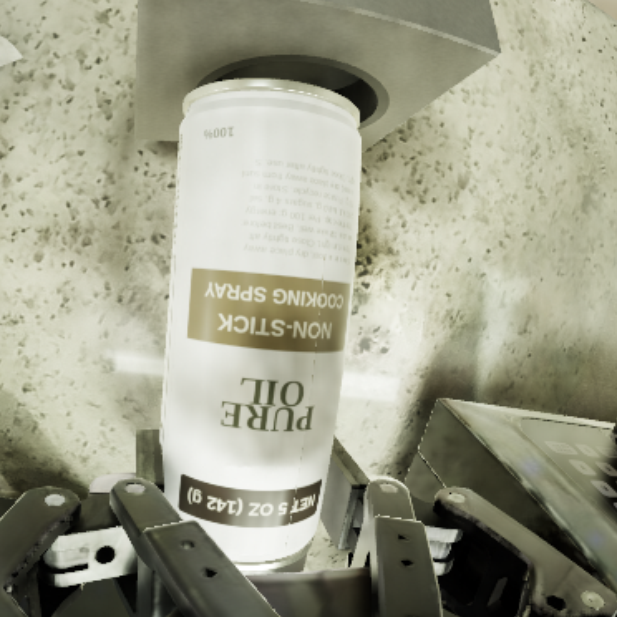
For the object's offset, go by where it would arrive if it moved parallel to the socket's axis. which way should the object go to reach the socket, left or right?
right

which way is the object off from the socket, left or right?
left

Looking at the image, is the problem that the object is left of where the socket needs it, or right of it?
It's left of it.

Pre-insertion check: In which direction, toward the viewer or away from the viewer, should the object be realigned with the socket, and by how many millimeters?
Away from the viewer, 7 mm

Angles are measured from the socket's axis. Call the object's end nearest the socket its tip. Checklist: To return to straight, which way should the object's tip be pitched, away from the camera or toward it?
The tip should be pitched 6° away from the camera.

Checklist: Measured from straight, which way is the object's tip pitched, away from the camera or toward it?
The tip is pitched 6° toward the camera.

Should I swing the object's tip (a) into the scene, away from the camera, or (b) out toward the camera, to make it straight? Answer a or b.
a

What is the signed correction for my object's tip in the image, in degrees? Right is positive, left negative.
-3°

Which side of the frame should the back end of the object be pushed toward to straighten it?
Right
